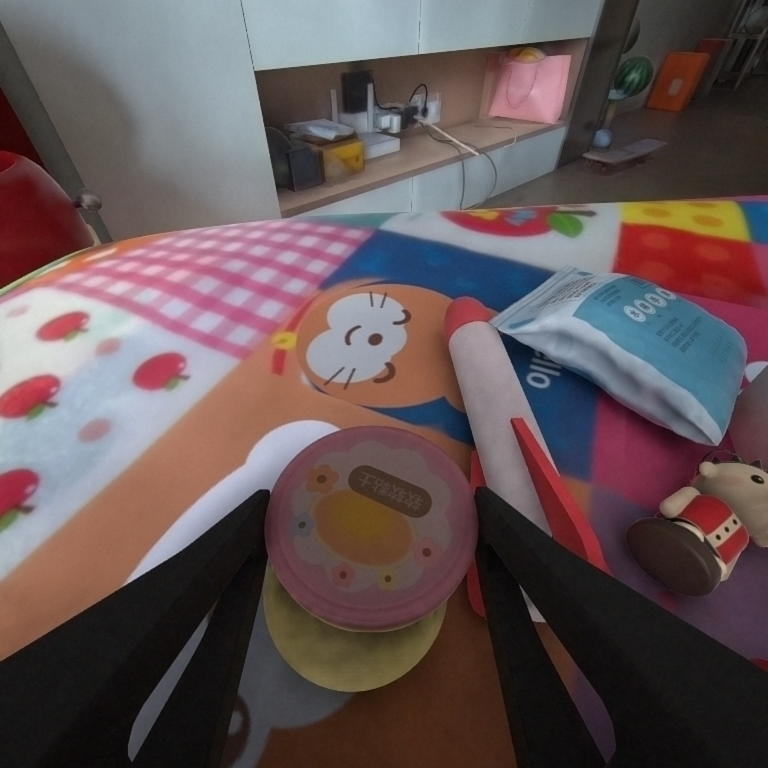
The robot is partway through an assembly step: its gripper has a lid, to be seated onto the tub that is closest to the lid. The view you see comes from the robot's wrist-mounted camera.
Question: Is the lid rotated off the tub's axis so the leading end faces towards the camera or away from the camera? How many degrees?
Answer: 1° towards

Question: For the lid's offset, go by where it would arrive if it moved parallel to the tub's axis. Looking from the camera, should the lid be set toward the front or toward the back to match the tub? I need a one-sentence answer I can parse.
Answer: It should be set toward the front.

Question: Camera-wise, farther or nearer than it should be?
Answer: Farther

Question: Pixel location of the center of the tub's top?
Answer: (356, 575)

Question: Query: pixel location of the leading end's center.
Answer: (372, 519)

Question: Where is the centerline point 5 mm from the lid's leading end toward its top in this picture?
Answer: (372, 511)

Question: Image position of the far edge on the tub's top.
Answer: (352, 493)

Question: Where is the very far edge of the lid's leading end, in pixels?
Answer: (365, 440)

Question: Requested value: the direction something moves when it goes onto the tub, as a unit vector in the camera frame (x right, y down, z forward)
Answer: [-0.01, 0.71, 0.71]

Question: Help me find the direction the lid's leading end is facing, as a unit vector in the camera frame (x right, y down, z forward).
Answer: [-0.01, 0.72, 0.69]

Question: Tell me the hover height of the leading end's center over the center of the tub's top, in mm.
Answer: 10

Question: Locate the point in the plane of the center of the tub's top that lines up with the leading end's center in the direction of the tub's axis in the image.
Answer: (372, 534)
